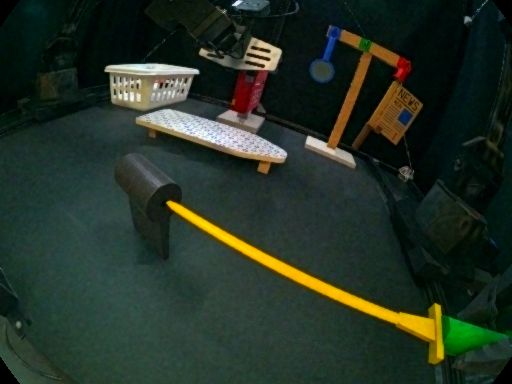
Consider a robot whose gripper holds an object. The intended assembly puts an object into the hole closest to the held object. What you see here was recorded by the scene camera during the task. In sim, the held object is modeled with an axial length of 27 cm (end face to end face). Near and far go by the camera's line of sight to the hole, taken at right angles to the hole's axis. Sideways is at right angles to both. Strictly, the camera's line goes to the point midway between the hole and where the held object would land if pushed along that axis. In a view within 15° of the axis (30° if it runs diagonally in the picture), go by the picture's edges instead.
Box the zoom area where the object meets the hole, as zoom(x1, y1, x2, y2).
zoom(120, 140, 220, 240)
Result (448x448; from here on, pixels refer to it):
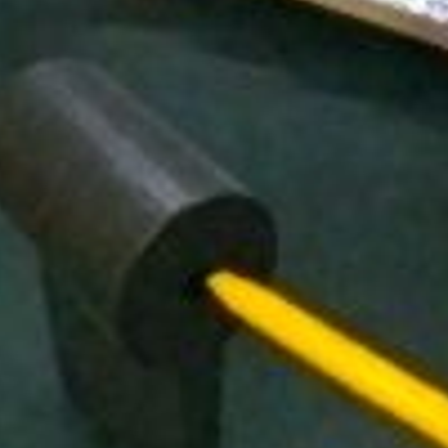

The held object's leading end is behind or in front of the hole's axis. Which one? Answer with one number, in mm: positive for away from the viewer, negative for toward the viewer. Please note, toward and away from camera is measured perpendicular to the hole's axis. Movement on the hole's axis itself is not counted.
-9.0

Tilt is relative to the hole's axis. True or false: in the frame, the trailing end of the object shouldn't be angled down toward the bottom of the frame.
False

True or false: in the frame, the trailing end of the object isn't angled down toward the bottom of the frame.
True

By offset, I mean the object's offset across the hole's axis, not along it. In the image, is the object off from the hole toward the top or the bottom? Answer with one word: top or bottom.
top

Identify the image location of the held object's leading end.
(213, 276)

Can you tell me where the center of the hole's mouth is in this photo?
(201, 284)

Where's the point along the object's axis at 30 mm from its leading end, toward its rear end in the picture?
(365, 373)

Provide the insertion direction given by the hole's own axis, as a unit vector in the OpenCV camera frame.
[-0.80, -0.49, 0.35]

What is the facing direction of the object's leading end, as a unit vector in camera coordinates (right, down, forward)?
[-0.85, -0.37, 0.39]

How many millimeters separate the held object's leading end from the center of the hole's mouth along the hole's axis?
8.0 mm

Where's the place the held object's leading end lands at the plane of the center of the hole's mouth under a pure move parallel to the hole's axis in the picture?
(182, 248)

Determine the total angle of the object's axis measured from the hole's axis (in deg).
8°
